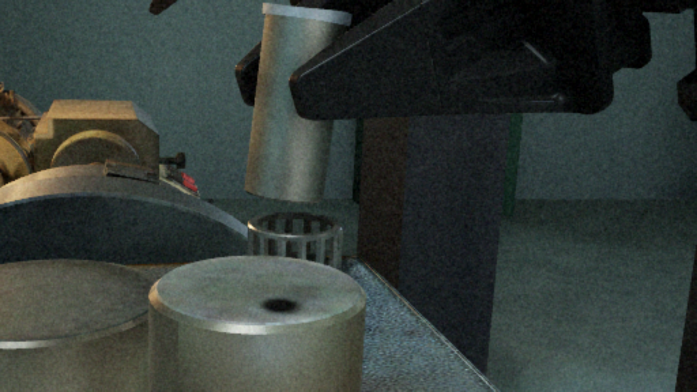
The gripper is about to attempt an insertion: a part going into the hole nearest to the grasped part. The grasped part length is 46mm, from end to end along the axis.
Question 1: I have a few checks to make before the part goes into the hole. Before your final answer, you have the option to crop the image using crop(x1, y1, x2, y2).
crop(60, 0, 430, 370)
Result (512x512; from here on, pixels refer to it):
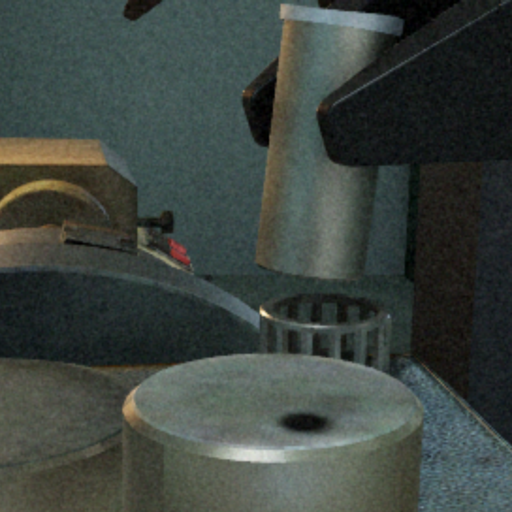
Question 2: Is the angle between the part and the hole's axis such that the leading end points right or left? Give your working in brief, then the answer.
Leading end at [309, 270]
30 mm back along its center line: [331, 103]
If it were straight, that would be at [315, 102]
The difference has a component of 15.9 px right
At about 5.73 px/mm, that's 15.9 / 5.73 = 2.8 mm
Its upper end leans asin(2.8 / 30) = 5° that way, so its leading end points left
=> left
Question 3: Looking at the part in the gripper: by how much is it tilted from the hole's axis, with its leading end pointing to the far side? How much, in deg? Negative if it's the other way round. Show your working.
If it were straight, the part would be seen about 77° from end-on
It's seen about 80° from end-on
Its upper end leans 80 - 77 = 3° to the far side, so its leading end points to the near side
=> -3
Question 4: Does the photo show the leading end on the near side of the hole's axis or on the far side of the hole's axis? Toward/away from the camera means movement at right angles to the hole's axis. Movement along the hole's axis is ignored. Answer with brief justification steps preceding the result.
Leading end at [309, 270], hole at [325, 308]
Gap along the axis ≈ 8.7 mm
Pushed straight in, it lands at [308, 316]
Its miss has a component of 8.7 px to the near side
Scale that way ≈ 1.38 px/mm
Offset = 8.7 / 1.38 = 6.3 mm
=> near side
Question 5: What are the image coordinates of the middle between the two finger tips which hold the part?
[293, 136]
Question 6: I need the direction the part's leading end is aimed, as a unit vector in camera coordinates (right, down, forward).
[-0.14, 0.98, 0.16]
